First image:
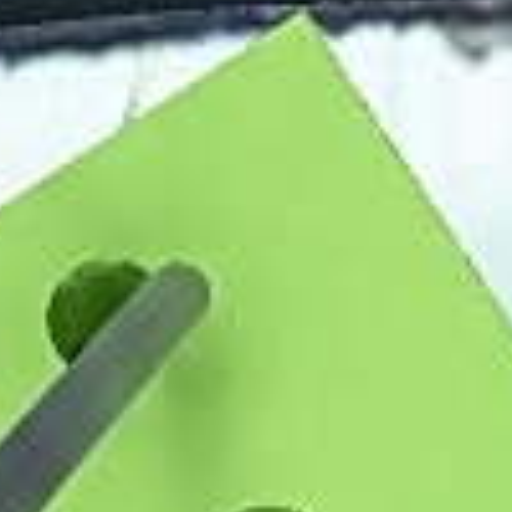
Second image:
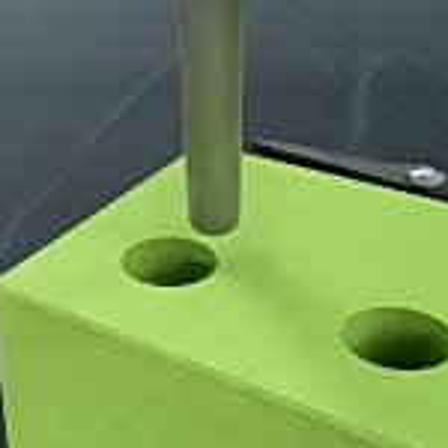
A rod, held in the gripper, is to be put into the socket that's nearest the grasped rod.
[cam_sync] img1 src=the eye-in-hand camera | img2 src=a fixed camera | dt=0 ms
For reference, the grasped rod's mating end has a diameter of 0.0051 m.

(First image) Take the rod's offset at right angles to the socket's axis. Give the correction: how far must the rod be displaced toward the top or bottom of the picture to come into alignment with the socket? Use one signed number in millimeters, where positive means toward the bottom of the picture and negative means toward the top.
+1.1 mm
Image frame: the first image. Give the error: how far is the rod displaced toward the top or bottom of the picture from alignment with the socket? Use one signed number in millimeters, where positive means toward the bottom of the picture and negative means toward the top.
-1.1 mm
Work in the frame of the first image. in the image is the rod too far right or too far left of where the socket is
too far right
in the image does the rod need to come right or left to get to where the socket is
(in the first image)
left
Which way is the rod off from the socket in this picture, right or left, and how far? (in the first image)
Right, 5.2 mm
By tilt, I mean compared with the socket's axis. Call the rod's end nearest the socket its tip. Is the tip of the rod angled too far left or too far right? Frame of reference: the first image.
Too far right
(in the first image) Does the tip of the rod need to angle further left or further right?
Further left
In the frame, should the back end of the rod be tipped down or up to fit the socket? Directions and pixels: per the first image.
up
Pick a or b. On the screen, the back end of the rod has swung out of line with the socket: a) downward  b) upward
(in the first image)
a
